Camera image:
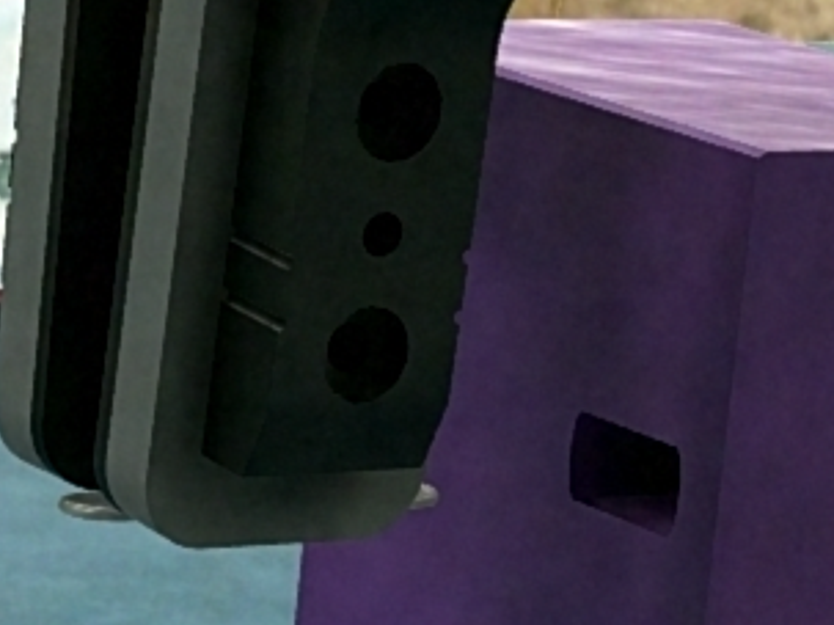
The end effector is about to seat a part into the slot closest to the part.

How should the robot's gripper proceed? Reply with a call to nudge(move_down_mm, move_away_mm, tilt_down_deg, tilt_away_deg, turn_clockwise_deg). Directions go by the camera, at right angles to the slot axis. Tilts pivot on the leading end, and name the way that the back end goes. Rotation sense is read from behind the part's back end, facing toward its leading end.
nudge(-0.5, -0.7, 0, 0, 3)
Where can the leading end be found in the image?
[428, 491]
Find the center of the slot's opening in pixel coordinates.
[623, 473]
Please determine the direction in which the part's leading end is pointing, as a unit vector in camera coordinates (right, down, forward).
[0.84, -0.07, 0.54]
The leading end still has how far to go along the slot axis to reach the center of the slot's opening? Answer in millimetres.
16.2 mm
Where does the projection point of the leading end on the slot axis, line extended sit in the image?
[434, 483]
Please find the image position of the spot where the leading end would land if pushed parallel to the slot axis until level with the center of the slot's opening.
[618, 481]
